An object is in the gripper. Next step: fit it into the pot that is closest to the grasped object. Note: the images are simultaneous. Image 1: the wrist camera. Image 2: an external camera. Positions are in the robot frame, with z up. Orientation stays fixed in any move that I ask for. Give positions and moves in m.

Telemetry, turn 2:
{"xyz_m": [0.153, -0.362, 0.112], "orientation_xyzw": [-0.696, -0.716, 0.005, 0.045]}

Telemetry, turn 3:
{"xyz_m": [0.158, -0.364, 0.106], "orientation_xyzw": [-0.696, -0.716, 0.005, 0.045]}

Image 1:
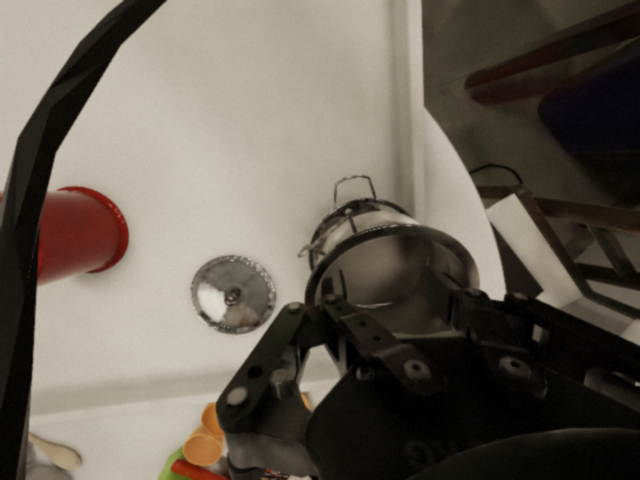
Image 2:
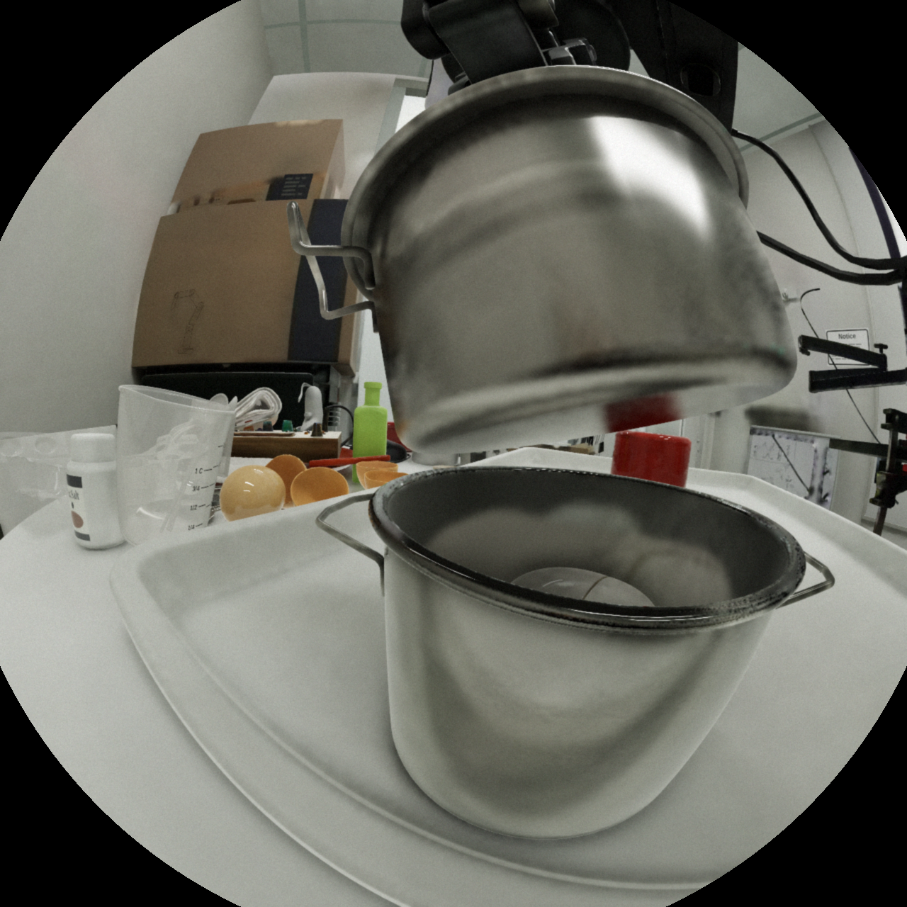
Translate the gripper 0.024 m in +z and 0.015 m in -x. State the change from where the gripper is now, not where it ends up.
[-0.015, 0.000, 0.024]
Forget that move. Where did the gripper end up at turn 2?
[0.153, -0.362, 0.112]
